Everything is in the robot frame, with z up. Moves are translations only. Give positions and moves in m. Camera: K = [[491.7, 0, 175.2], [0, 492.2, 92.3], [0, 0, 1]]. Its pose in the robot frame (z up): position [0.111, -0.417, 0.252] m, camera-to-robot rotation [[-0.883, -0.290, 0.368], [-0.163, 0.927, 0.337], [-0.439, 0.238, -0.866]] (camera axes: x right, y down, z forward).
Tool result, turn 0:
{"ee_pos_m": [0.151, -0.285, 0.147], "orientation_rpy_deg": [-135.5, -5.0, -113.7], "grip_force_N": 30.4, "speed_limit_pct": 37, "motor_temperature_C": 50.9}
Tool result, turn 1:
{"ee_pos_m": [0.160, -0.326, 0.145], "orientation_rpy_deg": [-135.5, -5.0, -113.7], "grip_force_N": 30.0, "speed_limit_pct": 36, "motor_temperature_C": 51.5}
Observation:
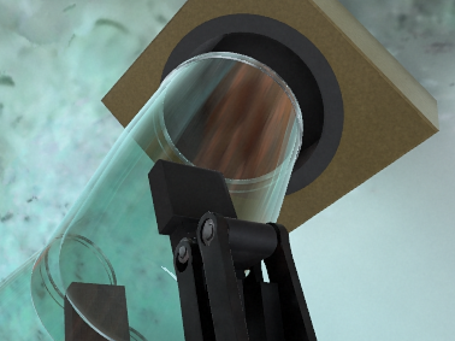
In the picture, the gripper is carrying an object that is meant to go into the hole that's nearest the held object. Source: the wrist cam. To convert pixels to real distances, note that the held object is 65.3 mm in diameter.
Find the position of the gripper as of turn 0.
[0.151, -0.285, 0.147]
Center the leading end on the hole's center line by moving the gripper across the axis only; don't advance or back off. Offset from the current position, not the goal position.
[-0.003, -0.003, 0.000]
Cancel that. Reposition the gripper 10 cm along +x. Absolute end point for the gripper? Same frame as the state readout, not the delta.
[0.260, -0.326, 0.145]
